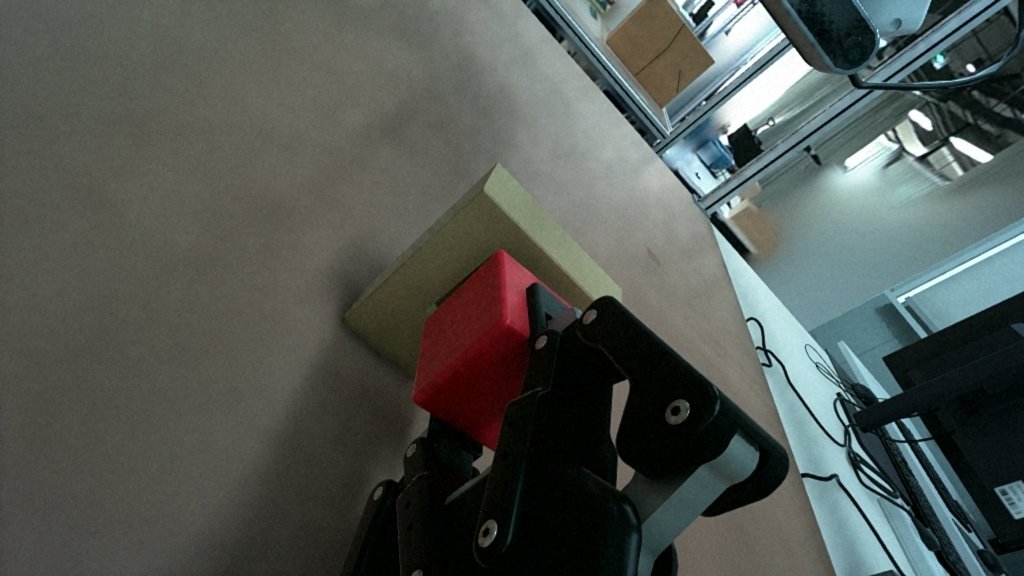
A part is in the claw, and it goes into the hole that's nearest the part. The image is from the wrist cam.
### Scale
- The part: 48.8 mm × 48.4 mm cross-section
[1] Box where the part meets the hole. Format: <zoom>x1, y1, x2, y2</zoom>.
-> <zoom>360, 110, 670, 420</zoom>
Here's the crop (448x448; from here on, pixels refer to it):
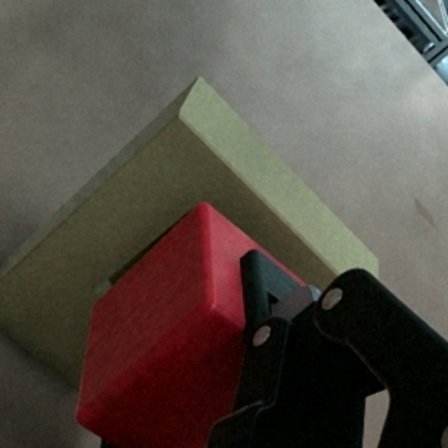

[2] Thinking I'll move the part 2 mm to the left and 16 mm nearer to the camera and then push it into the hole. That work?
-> No. That move goes the wrong way. Tilt the part's tail end 12° to the left and 3° further from the camera, pivoting on its leading end. Shift the part 2 mm to the left and 16 mm further from the camera. Then push it straight in.
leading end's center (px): x=206, y=299
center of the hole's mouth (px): x=199, y=301
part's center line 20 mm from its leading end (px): x=209, y=341
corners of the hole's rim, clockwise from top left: x=93, y=291, x=196, y=204, x=309, y=312, x=200, y=384
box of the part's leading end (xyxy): [91, 197, 321, 385]
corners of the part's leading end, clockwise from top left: x=91, y=303, x=202, y=197, x=321, y=294, x=210, y=385
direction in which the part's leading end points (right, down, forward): [-0.05, -0.53, 0.85]
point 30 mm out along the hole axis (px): x=180, y=360
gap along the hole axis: 19 mm
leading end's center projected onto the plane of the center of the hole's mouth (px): x=217, y=265
